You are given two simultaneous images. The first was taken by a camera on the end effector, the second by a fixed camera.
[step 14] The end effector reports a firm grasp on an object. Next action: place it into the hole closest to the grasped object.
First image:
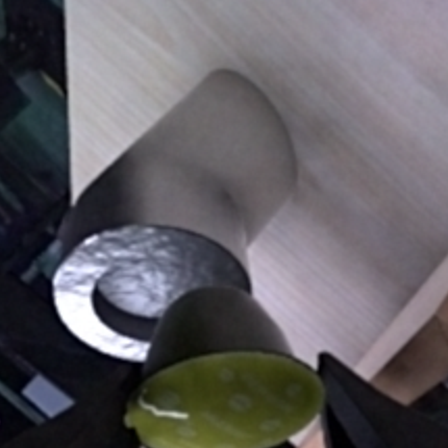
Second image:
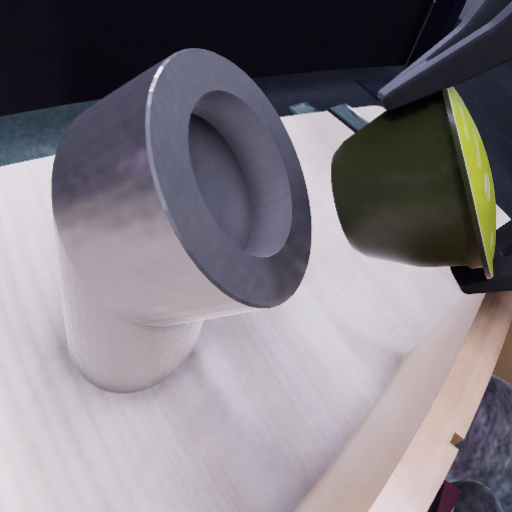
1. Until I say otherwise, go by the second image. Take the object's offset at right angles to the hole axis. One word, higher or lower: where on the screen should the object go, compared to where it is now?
higher
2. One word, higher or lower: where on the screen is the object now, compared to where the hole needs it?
lower
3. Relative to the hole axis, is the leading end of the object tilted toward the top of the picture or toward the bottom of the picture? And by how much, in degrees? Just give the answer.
Up, 4°
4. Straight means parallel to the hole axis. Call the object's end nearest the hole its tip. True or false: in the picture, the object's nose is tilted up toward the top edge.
True
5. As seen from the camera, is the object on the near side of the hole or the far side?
far
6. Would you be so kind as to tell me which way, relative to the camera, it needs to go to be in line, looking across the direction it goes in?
Toward the camera
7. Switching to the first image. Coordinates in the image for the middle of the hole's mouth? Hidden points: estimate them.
[154, 304]
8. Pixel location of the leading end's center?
[210, 315]
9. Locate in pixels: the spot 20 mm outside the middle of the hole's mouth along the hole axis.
[152, 349]
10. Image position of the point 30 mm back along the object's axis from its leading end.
[222, 397]
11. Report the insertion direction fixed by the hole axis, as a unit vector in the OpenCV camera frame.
[-0.01, -0.76, 0.65]
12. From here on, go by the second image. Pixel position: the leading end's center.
[348, 201]
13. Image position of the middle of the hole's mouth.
[246, 171]
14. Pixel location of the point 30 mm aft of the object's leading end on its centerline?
[455, 177]
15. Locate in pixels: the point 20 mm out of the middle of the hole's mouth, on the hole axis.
[314, 145]
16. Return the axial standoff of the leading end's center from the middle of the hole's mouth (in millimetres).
18 mm
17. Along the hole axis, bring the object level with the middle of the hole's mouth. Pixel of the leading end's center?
[293, 218]
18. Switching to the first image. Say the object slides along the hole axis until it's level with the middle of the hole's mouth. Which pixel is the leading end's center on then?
[208, 275]
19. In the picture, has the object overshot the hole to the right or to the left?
It has overshot to the right.
